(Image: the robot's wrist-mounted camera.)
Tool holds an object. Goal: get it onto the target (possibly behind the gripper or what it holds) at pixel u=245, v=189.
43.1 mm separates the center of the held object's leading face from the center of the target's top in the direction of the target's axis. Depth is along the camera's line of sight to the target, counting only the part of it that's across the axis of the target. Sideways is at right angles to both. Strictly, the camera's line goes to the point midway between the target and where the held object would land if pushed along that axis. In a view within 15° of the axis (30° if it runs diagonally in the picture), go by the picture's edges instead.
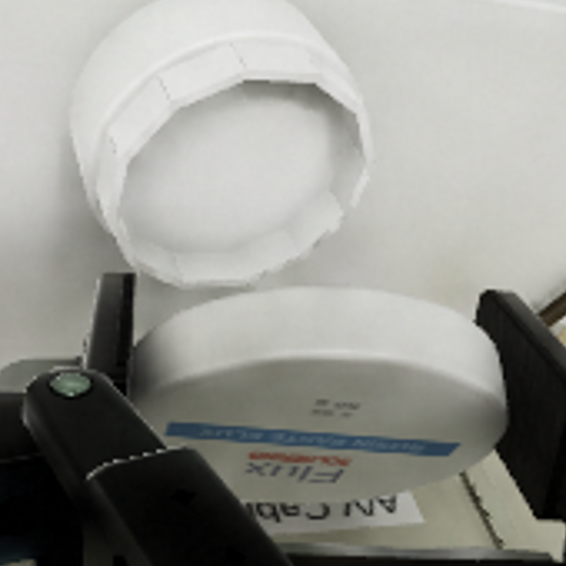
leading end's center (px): (306,376)
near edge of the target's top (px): (197,88)
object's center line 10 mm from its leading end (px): (310,430)
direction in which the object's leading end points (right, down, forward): [0.01, -0.82, 0.57]
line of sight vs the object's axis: 65°
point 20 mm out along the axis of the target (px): (279,257)
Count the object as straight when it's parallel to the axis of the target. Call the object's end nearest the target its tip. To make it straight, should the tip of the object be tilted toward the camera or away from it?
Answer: The tip should be tilted 5° away from the camera.
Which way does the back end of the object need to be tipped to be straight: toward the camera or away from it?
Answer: The back end needs to be tipped toward the camera.
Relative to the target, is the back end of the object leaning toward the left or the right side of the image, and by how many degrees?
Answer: Toward the left side, 20 degrees
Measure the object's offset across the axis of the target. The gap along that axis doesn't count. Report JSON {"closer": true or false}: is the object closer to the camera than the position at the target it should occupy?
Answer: {"closer": false}
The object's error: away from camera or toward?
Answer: Away from the camera.
